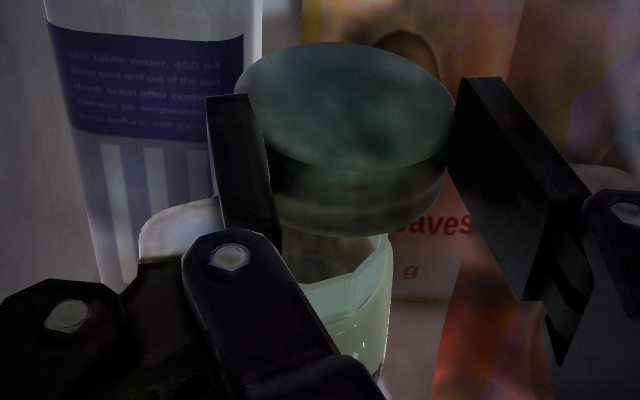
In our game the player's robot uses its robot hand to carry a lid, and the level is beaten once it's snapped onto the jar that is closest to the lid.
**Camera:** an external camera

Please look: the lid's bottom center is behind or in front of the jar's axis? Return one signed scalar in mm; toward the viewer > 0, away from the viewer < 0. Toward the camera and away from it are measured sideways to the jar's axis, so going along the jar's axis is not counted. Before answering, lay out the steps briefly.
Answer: Bottom at [336, 162], jar at [298, 216]
Gap along the axis ≈ 10.3 mm
Pushed straight on, it lands at [332, 197]
Its miss has a component of 21.5 px away from the viewer
Scale that way ≈ 3.28 px/mm
Offset = 21.5 / 3.28 = 6.6 mm
Answer: -6.6
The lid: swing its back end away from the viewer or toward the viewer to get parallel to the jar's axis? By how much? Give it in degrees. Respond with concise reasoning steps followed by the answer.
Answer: Bottom at [336, 162]
10 mm back along its center line: [342, 122]
If it were straight, that would be at [340, 123]
The difference has a component of 1.7 px away from the viewer
At about 3.11 px/mm, that's 1.7 / 3.11 = 0.5 mm
Its back end leans asin(0.5 / 10) = 3° that way, so its bottom points toward the viewer
Answer: 3° toward
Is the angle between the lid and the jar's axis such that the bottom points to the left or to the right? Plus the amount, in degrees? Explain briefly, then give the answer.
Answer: Bottom at [336, 162]
10 mm back along its center line: [342, 122]
If it were straight, that would be at [340, 123]
The difference has a component of 1.2 px to the right
At about 5.07 px/mm, that's 1.2 / 5.07 = 0.2 mm
Its back end leans asin(0.2 / 10) = 1° that way, so its bottom points to the left
Answer: 1° left
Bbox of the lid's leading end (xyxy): [229, 101, 442, 238]
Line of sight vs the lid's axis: 52°
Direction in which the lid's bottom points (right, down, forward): [-0.09, 0.75, 0.65]
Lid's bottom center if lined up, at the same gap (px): [300, 180]
